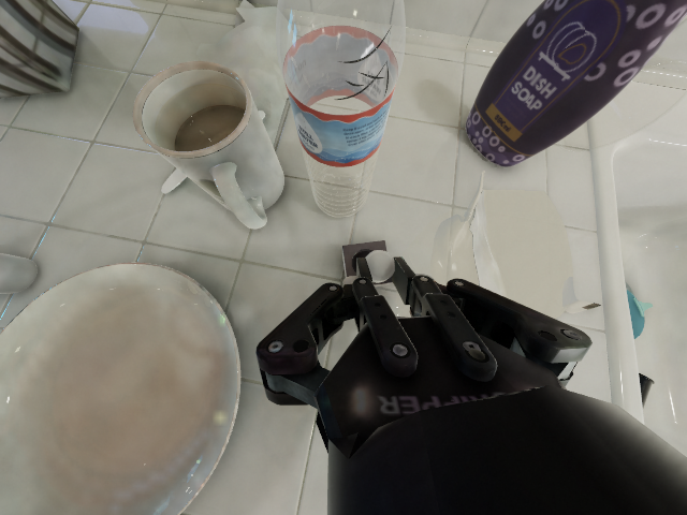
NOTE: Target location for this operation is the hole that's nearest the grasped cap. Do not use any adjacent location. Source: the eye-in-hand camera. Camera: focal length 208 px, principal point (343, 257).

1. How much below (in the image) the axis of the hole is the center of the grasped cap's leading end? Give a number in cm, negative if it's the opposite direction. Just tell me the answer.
0.81
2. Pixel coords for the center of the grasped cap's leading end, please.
(376, 267)
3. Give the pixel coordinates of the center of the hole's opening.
(365, 262)
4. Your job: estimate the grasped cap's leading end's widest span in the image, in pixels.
31 px
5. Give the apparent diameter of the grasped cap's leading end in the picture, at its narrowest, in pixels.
29 px
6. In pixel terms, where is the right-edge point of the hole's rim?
(380, 262)
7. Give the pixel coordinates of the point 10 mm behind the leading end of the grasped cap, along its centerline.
(379, 265)
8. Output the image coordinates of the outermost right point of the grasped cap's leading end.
(392, 267)
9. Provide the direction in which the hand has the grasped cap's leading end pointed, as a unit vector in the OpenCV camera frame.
[-0.03, 0.20, 0.98]
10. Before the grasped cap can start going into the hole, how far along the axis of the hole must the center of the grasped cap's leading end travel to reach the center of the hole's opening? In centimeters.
Can't tell exactly from nearly end-on: roughly 1.20 to 3.30 cm. A look from the side would help.
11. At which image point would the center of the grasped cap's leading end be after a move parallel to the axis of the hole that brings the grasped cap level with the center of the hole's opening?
(373, 271)
